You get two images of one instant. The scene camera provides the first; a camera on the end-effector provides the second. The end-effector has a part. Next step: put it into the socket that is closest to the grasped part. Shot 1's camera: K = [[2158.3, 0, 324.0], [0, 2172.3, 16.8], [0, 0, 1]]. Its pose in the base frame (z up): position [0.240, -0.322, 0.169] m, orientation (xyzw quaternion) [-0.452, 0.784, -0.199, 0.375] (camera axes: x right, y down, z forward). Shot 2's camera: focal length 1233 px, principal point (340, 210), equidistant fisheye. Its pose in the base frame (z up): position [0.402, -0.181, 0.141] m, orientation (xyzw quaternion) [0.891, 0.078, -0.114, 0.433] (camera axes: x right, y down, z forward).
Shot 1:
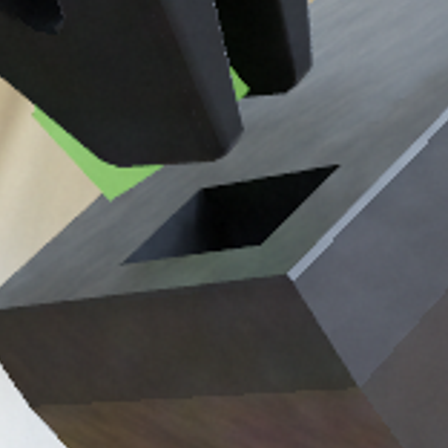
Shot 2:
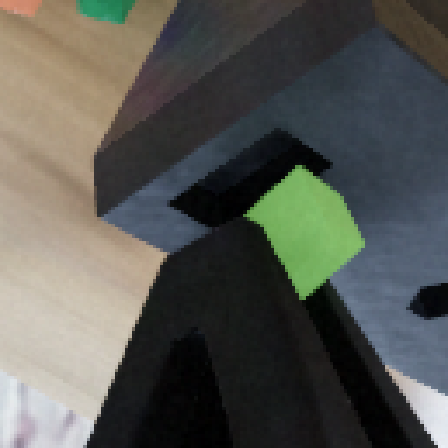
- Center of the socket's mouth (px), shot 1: (228, 215)
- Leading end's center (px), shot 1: (181, 143)
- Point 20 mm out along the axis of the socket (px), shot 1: (99, 11)
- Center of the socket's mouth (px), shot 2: (249, 184)
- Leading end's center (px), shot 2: (272, 222)
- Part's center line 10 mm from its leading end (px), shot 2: (295, 276)
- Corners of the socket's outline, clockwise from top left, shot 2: (165, 203), (278, 126), (334, 164), (223, 236)
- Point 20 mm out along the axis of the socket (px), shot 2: (271, 315)
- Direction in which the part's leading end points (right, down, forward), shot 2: [-0.31, -0.63, 0.71]
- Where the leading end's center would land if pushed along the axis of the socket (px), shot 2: (265, 180)
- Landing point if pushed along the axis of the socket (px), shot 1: (223, 210)

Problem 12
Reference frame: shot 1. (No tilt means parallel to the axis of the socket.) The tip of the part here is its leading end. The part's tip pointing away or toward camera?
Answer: toward

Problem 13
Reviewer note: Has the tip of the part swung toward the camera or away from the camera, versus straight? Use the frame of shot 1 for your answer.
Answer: The tip has swung 9° toward the camera.

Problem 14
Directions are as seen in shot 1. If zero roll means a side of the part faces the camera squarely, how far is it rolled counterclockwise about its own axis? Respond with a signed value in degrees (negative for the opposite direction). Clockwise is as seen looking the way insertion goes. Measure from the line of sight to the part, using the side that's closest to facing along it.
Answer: 32

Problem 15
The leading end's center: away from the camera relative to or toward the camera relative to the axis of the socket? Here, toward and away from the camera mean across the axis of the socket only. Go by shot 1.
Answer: Away

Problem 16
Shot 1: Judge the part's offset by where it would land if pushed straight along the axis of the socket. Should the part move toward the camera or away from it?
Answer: toward

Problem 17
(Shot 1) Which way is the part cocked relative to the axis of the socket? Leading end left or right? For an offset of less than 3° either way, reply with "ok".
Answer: Right

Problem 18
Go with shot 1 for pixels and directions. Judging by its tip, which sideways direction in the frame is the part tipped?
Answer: Right

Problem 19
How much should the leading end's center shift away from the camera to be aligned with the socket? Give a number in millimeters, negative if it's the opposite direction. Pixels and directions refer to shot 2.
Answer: 0

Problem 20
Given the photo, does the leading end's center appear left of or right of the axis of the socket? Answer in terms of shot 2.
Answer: Right

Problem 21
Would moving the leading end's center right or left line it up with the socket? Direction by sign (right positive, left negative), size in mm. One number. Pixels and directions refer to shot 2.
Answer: -2

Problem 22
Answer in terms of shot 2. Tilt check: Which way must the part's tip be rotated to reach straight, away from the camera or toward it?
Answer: The tip must be rotated 10° toward the camera.
